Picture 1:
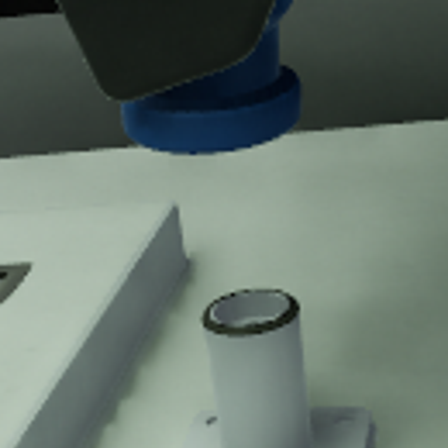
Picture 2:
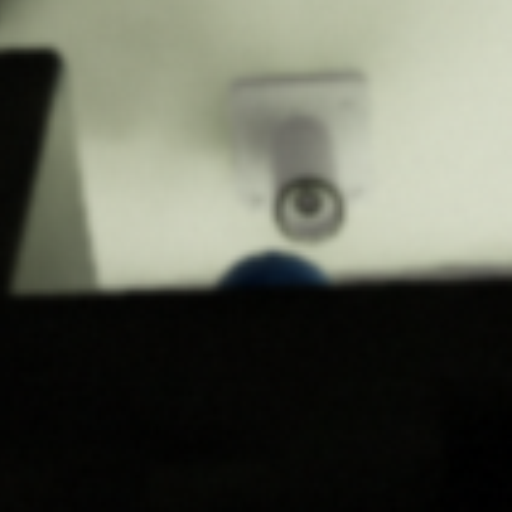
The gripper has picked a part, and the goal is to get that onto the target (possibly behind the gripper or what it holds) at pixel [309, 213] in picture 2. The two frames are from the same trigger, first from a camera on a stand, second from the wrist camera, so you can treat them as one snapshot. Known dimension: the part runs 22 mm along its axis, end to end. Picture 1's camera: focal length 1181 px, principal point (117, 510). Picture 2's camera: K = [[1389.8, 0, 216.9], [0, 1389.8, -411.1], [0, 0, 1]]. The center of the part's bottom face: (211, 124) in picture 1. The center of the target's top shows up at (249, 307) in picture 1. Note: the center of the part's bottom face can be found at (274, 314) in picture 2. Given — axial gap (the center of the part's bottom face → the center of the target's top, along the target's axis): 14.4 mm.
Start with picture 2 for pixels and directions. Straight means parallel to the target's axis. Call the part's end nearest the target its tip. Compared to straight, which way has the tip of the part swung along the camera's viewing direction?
Away from the camera
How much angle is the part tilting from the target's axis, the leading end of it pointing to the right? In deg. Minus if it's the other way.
-1
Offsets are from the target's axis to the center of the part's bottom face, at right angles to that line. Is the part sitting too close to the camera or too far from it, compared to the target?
Too far
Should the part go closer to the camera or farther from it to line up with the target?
Closer
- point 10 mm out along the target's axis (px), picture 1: (235, 195)
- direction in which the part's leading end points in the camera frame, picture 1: [0.10, 0.80, 0.59]
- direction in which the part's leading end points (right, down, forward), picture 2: [-0.01, -0.05, 1.00]
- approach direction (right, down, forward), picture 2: [0.00, -0.14, 0.99]
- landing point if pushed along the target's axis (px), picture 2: (269, 235)
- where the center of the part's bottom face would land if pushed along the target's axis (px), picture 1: (232, 284)
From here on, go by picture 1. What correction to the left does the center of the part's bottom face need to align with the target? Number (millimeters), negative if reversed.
-1.2
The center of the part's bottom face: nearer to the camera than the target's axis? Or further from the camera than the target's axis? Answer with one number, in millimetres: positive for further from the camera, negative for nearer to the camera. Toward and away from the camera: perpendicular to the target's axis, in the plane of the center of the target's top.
5.4
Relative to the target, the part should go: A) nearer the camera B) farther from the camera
A
